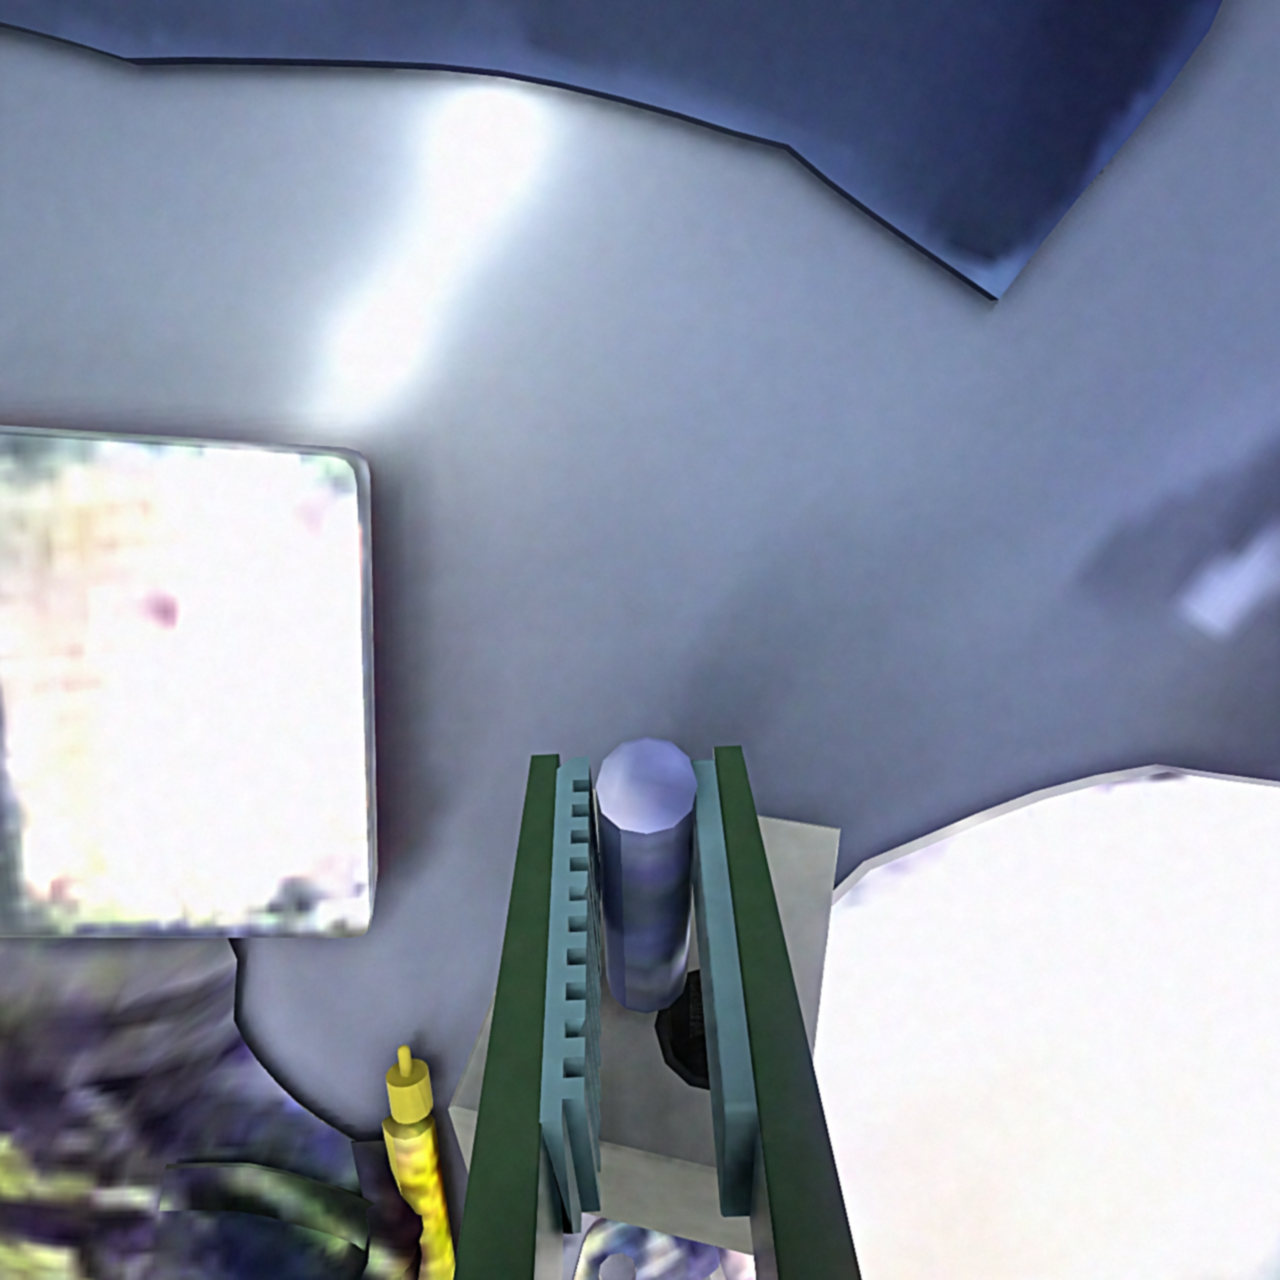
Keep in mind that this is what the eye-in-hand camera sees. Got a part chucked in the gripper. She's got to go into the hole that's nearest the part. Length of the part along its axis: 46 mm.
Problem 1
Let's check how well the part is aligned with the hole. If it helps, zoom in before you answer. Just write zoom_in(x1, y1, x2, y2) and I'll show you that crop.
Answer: zoom_in(420, 790, 850, 1220)
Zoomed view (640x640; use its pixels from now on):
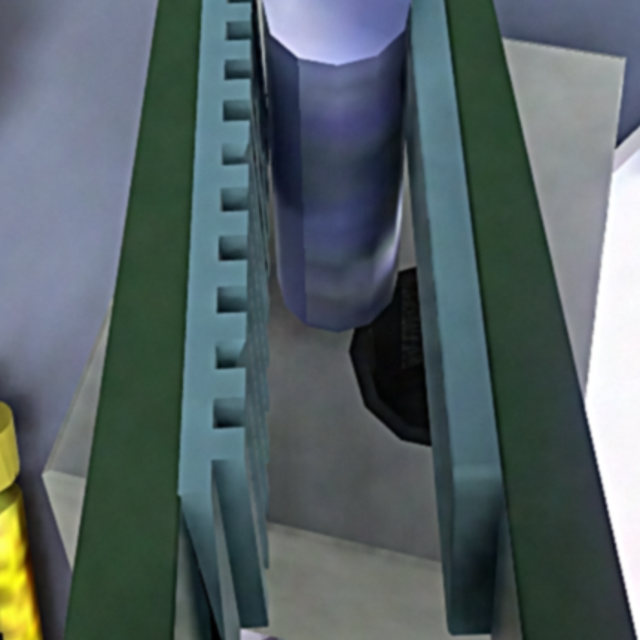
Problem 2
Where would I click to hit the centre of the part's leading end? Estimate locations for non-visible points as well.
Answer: [338, 278]
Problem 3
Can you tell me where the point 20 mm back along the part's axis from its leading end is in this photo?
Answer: [336, 164]
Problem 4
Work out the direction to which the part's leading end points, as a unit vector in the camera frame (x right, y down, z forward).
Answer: [0.01, 0.75, 0.67]
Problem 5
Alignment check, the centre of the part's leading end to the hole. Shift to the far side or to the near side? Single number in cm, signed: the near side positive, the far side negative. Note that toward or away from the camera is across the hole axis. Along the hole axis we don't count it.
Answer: -0.05
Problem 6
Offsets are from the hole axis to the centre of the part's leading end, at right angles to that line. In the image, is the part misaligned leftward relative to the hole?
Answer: Yes
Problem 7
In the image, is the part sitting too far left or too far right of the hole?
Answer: Left
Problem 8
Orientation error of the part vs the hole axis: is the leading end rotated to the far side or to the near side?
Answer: far side
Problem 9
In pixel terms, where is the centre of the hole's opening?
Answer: [443, 350]
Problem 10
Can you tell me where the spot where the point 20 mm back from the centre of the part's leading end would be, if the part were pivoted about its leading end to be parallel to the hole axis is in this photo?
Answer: [331, 155]
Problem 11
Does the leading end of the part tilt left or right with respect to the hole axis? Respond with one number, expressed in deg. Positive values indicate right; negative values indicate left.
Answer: -1
